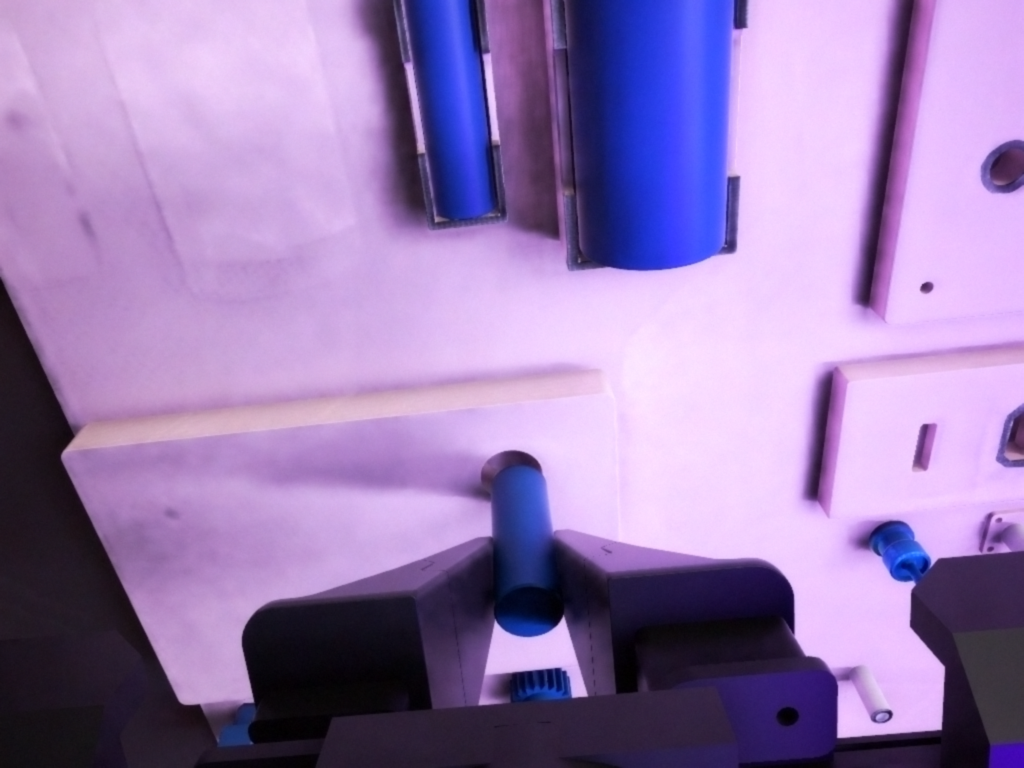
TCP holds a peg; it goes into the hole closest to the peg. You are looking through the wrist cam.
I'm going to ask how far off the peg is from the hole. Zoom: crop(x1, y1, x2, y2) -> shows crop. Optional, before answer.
crop(370, 420, 630, 680)
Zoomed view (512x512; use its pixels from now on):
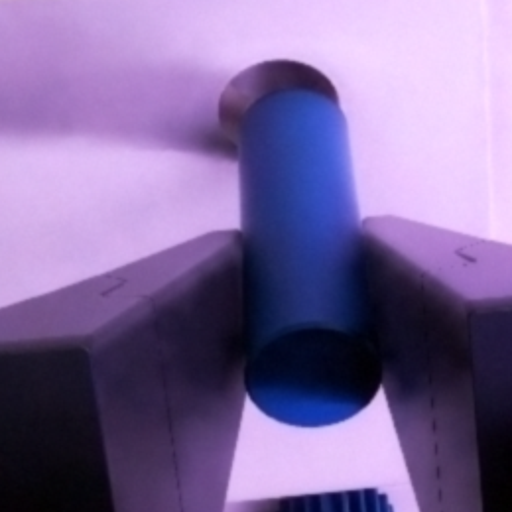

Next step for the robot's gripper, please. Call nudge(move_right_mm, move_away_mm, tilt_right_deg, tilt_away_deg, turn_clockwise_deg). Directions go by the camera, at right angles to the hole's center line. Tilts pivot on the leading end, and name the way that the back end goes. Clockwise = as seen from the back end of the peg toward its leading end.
nudge(-1.8, -2.8, 0, 4, 0)

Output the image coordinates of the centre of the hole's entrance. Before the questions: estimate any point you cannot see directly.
x=278, y=109

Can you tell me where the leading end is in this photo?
x=293, y=132

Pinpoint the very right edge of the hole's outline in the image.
x=339, y=105

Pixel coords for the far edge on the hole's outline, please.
x=282, y=157

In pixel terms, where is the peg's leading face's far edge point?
x=296, y=178

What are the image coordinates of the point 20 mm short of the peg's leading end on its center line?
x=300, y=218

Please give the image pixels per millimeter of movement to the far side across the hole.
5.6

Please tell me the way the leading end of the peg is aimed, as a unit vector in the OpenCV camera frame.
[-0.04, -0.45, 0.89]

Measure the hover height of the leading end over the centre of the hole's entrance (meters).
0.0018

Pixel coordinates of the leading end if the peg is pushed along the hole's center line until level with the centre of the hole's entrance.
x=292, y=124

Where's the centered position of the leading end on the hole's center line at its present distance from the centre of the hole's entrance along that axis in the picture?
x=279, y=117

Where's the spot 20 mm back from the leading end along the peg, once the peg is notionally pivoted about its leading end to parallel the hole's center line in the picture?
x=300, y=227

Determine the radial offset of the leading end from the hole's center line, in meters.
0.0034
